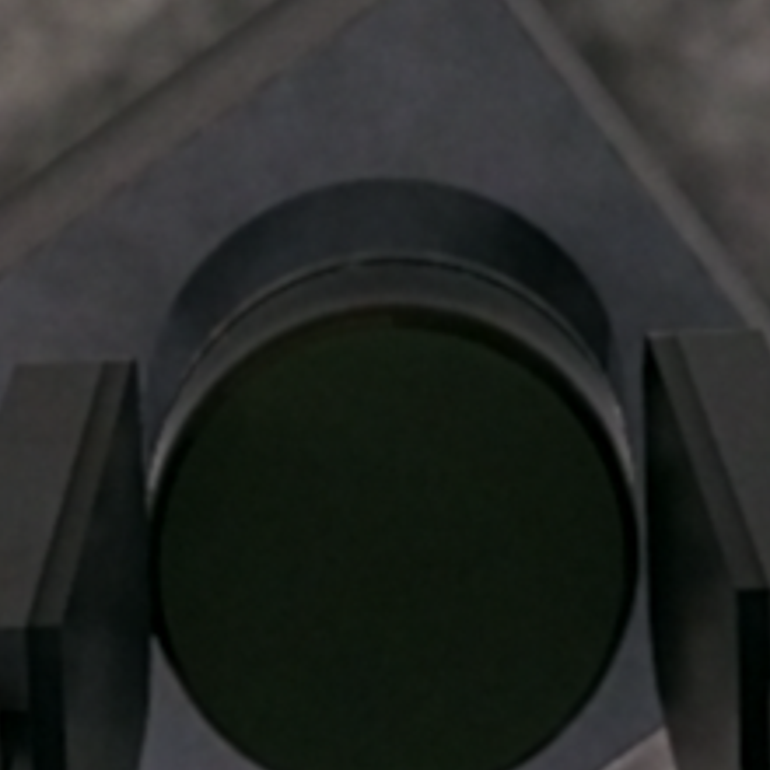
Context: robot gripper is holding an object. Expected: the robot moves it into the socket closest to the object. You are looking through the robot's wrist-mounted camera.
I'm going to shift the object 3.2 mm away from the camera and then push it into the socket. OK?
Not yet. Tilt the object's back end 11.4° away from the camera, pivoting on its leading end. Then make that move, and guide it straight in.
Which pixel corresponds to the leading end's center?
(393, 486)
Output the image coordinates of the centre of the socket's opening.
(386, 408)
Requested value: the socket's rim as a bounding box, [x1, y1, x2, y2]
[144, 178, 625, 632]
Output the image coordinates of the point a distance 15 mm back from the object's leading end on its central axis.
(392, 547)
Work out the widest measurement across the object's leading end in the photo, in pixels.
482 px
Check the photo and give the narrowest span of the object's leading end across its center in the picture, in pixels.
471 px
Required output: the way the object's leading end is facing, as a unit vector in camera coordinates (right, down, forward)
[-0.05, 0.04, 1.00]
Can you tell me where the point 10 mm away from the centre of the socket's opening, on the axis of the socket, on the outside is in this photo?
(389, 466)
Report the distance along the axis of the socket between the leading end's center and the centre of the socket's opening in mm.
20.1 mm
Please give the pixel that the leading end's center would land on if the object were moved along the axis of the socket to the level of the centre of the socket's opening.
(386, 367)
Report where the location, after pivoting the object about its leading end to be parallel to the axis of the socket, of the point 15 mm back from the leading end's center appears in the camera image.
(399, 594)
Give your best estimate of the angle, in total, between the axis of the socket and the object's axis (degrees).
11.5°
